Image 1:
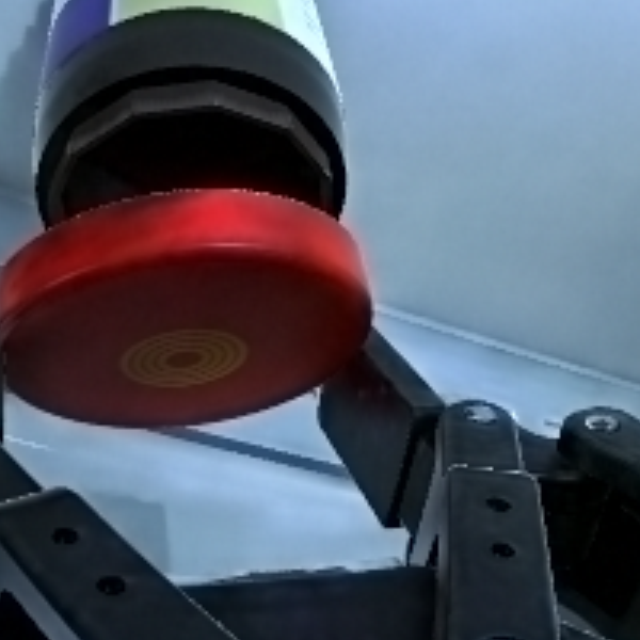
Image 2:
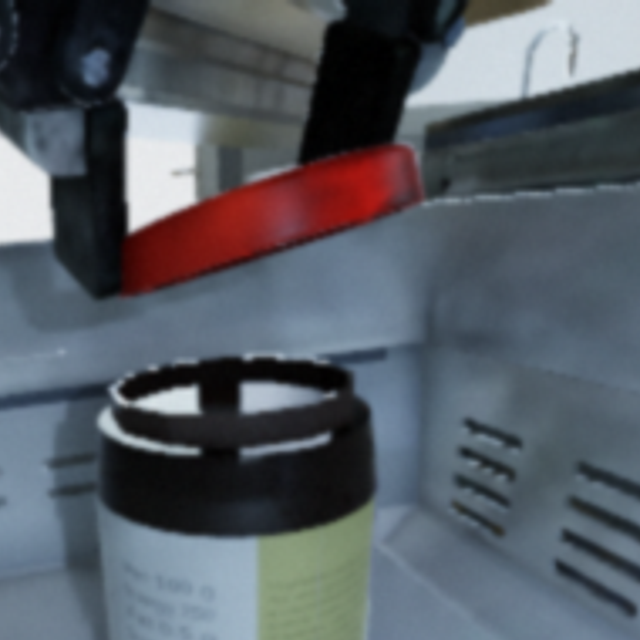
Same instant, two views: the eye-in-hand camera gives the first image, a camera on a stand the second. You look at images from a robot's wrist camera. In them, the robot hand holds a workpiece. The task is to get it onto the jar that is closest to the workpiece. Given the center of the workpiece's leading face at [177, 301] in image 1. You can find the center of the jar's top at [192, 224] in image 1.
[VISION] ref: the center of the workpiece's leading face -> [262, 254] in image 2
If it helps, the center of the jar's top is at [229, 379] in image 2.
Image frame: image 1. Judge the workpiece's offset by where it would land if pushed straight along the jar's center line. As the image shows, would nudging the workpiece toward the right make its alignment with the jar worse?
No

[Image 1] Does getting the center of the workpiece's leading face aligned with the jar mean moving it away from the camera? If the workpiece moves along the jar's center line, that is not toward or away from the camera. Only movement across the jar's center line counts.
yes

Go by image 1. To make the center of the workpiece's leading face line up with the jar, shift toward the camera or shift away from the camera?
away

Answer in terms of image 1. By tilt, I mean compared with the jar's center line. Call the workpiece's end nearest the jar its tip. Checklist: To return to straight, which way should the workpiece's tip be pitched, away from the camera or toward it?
The tip should be pitched 12.9° away from the camera.

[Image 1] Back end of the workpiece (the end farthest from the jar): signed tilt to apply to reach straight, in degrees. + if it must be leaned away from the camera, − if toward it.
-12.9°

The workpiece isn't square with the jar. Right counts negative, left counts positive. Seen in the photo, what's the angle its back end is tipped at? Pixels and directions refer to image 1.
-6.1°

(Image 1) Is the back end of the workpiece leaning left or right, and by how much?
Right, 6.1°

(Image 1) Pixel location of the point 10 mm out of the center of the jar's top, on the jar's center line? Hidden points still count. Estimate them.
[192, 260]

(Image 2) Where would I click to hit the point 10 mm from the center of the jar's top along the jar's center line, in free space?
[228, 336]

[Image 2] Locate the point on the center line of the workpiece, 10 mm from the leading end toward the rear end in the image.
[251, 206]

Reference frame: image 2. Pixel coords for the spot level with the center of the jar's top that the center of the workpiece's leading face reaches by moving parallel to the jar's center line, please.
[262, 382]

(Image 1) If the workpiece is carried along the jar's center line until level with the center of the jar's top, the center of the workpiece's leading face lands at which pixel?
[178, 193]

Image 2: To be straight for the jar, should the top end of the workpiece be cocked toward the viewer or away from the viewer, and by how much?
Toward the viewer, 4.9°

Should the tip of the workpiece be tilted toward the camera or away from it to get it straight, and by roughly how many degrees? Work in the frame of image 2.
Away from the camera, 4.9°
